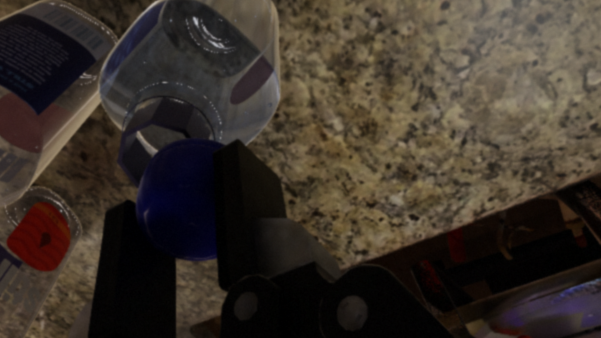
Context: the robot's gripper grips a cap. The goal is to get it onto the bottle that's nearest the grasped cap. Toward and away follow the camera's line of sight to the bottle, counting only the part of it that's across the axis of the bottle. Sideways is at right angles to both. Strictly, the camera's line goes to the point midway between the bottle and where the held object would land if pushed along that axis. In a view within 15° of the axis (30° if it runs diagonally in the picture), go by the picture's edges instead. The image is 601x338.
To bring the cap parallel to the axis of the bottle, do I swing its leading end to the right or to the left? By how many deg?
Right, 2 degrees
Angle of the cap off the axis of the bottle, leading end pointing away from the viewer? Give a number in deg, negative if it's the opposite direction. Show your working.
If it were straight, the cap would be seen about 34° from end-on
It's seen about 39° from end-on
Its rear end leans 39 - 34 = 5° away from the viewer, so its leading end points toward the viewer
Final answer: -5
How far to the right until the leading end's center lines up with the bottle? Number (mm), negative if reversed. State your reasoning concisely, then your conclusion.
Leading end at (200, 179), bottle at (160, 159)
Gap along the axis ≈ 4.6 mm
Pushed straight on, it lands at (202, 171)
Its miss has a component of 44.2 px to the right
Scale that way ≈ 3.35 px/mm
Offset = 44.2 / 3.35 = 13.2 mm
Final answer: -13.2
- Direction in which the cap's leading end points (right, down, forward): [0.04, -0.60, 0.80]
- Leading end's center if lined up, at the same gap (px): (156, 168)
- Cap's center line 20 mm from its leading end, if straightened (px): (189, 222)
